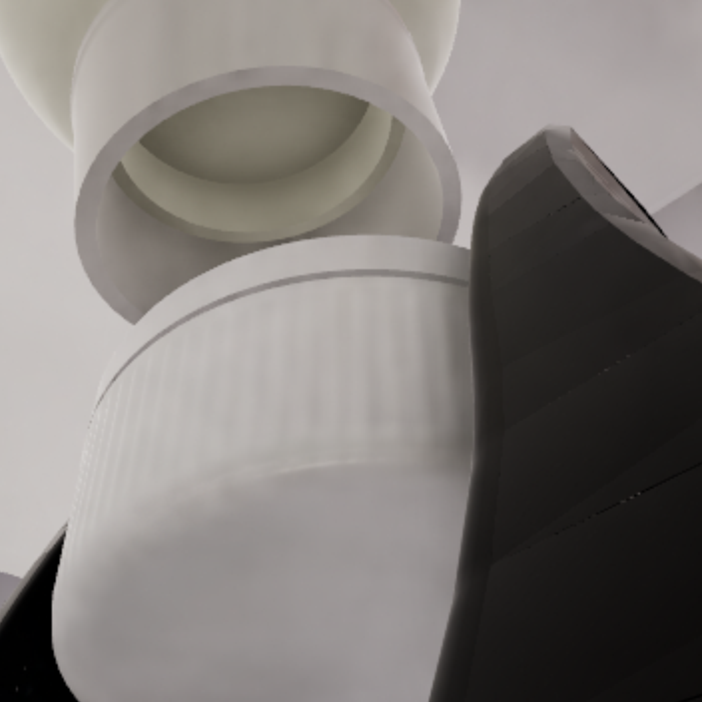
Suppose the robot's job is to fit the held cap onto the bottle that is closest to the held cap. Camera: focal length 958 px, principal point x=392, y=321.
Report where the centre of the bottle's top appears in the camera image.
x=275, y=232
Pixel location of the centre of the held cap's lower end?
x=361, y=448
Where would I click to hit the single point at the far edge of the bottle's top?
x=303, y=353
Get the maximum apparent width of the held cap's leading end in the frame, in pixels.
527
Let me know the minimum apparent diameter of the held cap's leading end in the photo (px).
362
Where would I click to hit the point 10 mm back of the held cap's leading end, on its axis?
x=366, y=560
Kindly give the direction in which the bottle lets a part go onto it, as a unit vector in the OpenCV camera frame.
[-0.20, -0.73, 0.65]
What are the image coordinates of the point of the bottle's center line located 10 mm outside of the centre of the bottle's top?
x=291, y=316
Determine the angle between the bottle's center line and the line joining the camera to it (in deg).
43
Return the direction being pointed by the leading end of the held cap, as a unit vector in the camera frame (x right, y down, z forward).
[-0.06, -0.65, 0.76]
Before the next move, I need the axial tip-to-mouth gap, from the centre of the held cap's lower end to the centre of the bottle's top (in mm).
21.7
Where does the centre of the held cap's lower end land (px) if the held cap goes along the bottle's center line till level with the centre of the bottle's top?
x=316, y=249
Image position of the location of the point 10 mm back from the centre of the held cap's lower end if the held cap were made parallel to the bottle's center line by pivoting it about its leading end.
x=388, y=568
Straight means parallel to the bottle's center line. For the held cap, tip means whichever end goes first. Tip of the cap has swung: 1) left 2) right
2
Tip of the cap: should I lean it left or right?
Left.
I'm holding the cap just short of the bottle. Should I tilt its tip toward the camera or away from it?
Toward the camera.
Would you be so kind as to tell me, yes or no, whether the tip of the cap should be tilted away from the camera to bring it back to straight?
No
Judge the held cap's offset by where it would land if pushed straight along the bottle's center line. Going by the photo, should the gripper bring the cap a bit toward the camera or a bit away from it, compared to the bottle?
A bit toward the camera, 3.0 mm.
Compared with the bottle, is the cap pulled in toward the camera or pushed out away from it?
Pushed out
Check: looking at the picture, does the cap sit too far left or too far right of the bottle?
Too far right
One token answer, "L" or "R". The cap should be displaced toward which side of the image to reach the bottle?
L
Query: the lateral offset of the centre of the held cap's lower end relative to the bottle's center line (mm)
4.4
